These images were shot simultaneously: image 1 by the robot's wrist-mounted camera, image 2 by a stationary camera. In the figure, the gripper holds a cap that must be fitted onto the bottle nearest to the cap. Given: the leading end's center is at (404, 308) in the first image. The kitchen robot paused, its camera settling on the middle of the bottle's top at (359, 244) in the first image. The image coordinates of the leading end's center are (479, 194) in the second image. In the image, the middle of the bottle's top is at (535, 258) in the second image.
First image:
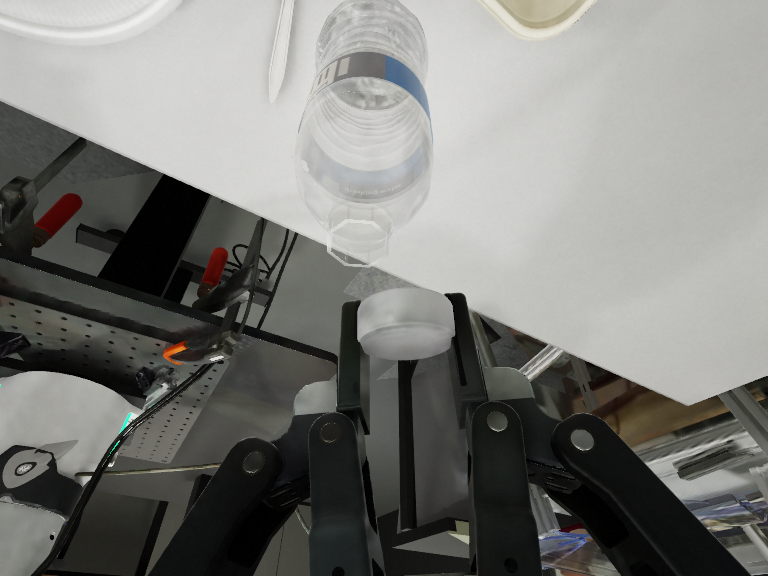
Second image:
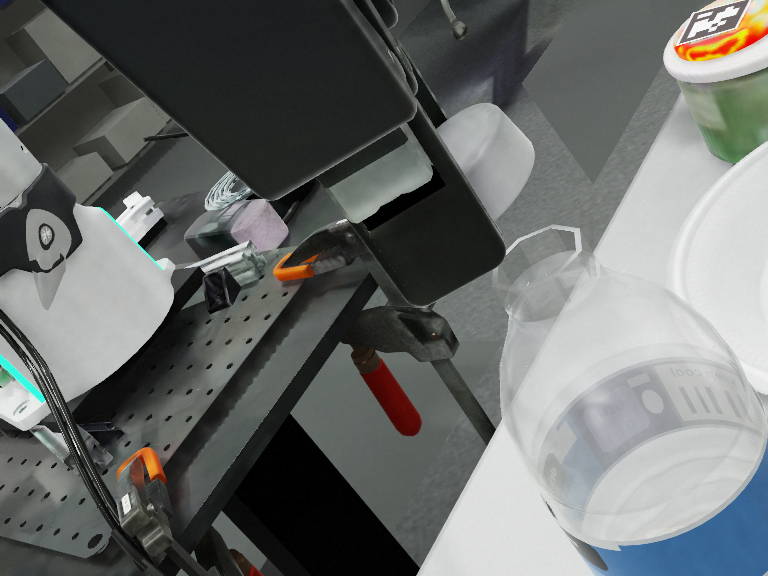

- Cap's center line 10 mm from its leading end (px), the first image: (406, 338)
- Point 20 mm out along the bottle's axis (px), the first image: (356, 286)
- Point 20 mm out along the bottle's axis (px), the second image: (496, 191)
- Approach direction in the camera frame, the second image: [0.51, 0.73, 0.46]
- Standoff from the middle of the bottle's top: 2.90 cm
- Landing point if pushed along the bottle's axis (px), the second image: (540, 296)
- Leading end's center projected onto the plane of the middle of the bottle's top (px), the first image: (402, 246)
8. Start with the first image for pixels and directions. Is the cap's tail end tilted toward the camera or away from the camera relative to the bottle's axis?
Away
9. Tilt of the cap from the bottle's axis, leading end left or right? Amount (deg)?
Left, 2.3 degrees
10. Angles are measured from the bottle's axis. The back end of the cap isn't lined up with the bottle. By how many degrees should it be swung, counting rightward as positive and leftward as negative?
-2.3°
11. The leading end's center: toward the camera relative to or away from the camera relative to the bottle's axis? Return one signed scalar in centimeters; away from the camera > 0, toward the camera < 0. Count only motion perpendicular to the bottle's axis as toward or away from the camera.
+0.03
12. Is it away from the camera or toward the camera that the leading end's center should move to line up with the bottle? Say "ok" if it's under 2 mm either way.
ok
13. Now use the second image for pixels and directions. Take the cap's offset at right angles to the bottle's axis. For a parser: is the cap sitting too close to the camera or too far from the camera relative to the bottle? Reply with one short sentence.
It is too close to the camera.
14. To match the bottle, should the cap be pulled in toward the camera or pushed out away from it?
Pushed out
